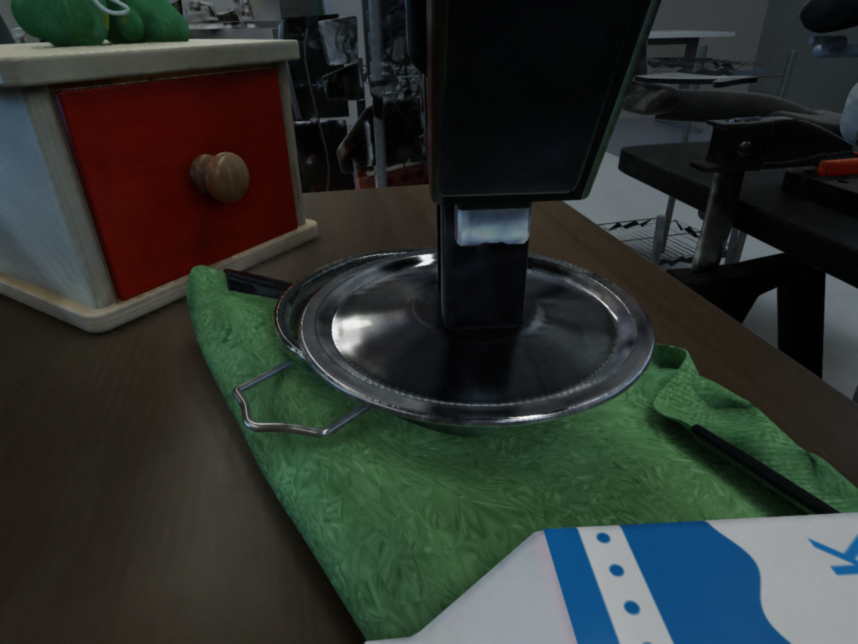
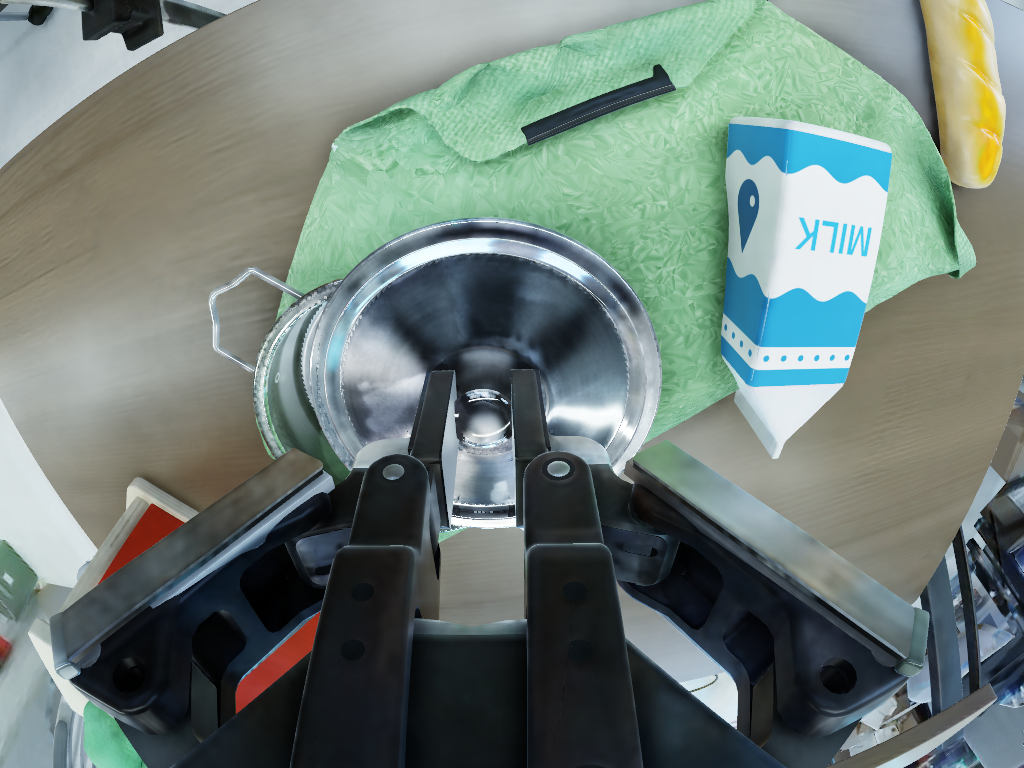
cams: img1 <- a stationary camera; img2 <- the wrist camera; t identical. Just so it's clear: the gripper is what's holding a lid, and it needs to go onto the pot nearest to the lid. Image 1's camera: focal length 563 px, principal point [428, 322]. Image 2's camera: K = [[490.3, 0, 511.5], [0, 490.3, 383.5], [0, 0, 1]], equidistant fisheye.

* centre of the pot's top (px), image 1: [420, 298]
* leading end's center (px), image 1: [472, 319]
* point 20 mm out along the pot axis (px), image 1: [419, 242]
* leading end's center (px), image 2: [484, 396]
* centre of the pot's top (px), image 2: [396, 426]
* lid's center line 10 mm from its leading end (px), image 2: [483, 416]
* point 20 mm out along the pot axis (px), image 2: [383, 467]
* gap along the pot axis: 7 mm
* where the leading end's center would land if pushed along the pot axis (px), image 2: [485, 385]
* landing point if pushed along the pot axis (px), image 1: [472, 338]
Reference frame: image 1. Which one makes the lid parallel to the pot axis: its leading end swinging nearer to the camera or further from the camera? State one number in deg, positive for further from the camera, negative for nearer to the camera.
-1
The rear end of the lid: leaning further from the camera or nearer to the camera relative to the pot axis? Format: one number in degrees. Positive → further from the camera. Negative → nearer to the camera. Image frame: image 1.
-1
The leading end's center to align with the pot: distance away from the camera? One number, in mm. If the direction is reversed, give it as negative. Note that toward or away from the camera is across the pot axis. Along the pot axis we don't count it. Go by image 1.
27
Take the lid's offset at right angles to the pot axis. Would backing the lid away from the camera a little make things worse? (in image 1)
No
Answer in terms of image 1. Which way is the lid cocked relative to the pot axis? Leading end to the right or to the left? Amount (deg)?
0°
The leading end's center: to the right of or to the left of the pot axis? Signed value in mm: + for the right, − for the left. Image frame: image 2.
24
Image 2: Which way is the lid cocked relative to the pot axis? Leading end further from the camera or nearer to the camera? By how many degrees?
further, 1°
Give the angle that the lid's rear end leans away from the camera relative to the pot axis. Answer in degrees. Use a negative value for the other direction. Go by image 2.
-1
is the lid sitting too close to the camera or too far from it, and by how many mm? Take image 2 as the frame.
too close to the camera, 21 mm
